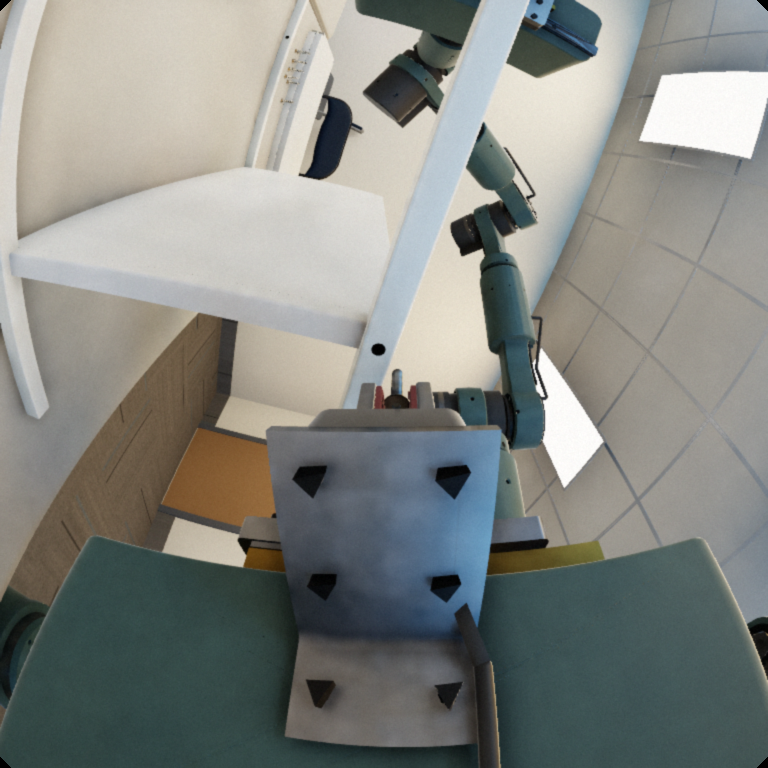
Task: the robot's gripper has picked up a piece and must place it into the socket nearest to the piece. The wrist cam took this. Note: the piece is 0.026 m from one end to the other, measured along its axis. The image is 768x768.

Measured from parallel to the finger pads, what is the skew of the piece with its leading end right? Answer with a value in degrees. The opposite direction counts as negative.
0.5
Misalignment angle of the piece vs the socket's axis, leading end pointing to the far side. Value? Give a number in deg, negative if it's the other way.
5.1
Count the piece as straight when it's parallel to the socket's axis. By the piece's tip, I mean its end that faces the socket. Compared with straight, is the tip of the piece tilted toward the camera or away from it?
The tip is tilted 5.1° away from the camera.
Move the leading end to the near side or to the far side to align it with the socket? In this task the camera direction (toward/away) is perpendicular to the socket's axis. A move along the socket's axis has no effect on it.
near side
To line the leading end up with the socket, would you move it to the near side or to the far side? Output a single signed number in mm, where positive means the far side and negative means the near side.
-8
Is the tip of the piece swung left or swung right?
It's swung right.
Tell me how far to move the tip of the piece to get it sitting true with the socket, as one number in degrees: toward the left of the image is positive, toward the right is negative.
3.5°
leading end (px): x=397, y=373
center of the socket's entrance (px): x=378, y=349
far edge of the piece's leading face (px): x=397, y=377
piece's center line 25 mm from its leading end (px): x=396, y=405
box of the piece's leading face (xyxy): [391, 368, 402, 377]
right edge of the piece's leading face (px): x=402, y=372
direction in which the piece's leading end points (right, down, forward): [0.05, -0.51, 0.86]
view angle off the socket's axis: 30.6°
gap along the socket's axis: 7 mm
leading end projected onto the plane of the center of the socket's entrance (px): x=396, y=364
